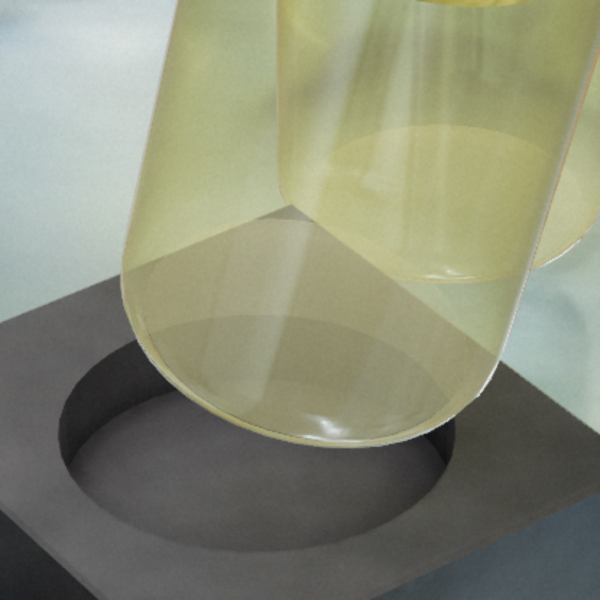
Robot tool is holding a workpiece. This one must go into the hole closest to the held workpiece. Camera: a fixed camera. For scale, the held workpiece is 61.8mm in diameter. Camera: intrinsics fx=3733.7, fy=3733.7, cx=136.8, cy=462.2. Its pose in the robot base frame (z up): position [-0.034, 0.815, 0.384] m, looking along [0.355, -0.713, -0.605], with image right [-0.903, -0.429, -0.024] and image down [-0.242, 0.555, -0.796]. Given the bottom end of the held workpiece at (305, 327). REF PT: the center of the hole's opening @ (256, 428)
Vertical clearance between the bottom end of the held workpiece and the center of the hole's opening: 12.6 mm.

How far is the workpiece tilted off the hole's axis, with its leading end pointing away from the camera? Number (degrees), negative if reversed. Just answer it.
+6
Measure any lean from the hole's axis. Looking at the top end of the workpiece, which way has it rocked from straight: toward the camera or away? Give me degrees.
Toward the camera, 6°
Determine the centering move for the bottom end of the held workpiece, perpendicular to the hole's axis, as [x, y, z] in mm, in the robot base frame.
[3.2, 12.0, 0.0]
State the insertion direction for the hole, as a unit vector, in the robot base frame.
[0.00, 0.00, -1.00]
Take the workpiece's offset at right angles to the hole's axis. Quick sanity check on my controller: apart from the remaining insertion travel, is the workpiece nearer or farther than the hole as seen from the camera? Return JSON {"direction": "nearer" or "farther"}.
{"direction": "farther"}
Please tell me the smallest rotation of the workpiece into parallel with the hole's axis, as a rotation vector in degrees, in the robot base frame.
[1, 13, 0]
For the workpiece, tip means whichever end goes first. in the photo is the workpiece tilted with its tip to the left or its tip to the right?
left
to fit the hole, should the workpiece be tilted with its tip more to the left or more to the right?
right
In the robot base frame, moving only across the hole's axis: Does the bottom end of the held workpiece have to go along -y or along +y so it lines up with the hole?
+y
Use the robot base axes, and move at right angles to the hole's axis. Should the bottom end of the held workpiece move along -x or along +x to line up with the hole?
+x
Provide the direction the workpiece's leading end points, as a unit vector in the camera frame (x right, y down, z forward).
[-0.17, 0.71, 0.68]
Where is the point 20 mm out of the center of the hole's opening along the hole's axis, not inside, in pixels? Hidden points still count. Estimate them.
(255, 324)
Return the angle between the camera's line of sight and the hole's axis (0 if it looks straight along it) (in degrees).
53°
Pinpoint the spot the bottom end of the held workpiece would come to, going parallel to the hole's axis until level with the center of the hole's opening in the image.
(305, 391)
